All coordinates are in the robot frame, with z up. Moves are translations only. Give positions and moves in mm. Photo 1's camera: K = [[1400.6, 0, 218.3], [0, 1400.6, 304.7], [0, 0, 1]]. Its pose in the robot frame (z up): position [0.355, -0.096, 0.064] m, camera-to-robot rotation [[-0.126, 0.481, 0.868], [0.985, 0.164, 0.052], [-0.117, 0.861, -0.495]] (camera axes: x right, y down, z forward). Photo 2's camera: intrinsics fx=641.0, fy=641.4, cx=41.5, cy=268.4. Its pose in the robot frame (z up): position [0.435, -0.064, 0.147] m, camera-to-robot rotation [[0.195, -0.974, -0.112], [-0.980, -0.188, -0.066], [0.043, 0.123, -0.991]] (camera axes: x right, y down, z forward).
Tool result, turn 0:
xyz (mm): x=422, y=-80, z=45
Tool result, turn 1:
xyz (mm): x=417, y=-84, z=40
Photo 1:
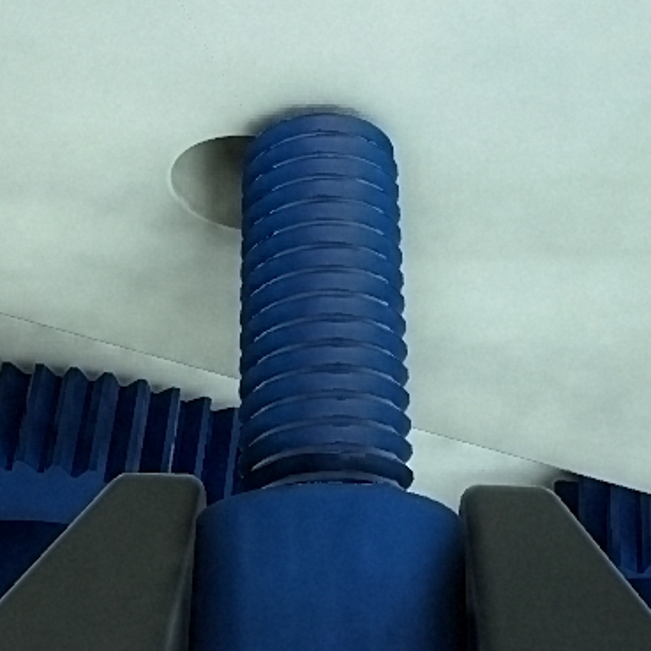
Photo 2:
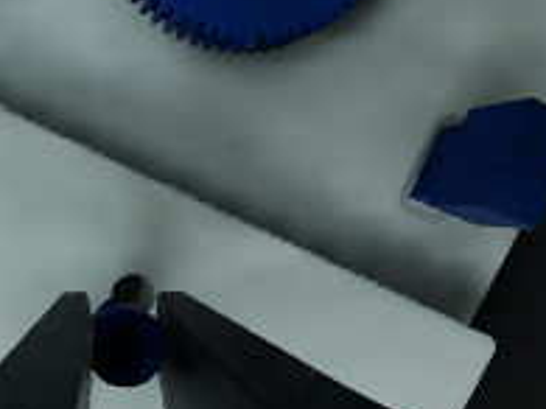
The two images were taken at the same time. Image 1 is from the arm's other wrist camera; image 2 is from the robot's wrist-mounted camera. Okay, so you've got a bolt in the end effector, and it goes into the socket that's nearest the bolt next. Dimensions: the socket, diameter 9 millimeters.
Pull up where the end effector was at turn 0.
x=422, y=-80, z=45

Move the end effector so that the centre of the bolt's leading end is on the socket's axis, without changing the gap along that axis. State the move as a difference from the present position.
x=5, y=-3, z=0

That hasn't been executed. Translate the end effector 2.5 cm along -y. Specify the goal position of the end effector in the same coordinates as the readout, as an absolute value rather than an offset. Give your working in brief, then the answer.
Now at x=417, y=-84, z=40
Move by x=0, y=-25, z=0
x: 417 + 0 = 417
y: -84 - 25 = -109
z: 40 + 0 = 40
Final answer: x=417, y=-109, z=40
